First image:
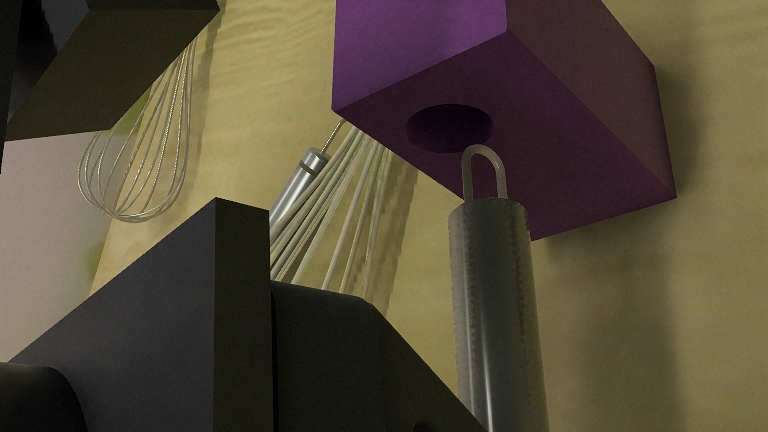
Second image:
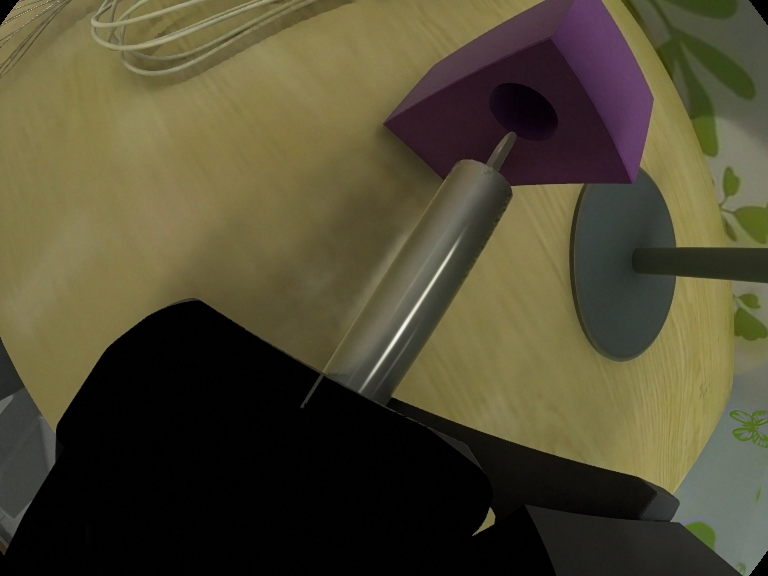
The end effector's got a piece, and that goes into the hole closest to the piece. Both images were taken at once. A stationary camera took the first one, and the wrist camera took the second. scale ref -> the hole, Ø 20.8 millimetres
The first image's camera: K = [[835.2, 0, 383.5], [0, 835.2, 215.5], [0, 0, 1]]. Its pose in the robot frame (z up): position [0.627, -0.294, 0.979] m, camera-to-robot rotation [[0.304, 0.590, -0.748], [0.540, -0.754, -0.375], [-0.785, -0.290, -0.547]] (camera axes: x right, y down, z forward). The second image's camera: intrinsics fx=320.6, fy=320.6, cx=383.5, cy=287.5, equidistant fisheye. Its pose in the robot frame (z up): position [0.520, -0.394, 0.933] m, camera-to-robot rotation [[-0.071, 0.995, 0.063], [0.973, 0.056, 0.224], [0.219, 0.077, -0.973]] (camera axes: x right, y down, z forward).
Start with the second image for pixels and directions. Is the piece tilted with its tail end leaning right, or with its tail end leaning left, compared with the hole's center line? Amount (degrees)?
1° right

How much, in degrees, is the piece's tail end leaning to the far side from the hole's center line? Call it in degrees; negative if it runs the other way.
1

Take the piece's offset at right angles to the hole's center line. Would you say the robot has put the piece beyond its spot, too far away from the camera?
Yes

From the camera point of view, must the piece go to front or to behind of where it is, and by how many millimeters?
To front, 8.2 mm
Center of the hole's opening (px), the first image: [449, 129]
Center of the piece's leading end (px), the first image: [481, 145]
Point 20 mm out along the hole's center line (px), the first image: [451, 205]
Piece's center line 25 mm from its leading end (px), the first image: [489, 241]
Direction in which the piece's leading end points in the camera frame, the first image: [-0.01, -0.88, 0.47]
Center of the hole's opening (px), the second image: [522, 113]
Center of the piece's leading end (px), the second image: [510, 134]
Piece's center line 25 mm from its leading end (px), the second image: [472, 199]
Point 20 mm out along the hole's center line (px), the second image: [492, 162]
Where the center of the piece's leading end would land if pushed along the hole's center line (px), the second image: [514, 129]
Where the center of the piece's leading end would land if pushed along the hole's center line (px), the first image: [481, 136]

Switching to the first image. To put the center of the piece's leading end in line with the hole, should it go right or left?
Left

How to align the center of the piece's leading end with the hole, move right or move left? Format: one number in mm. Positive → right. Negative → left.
-7.4
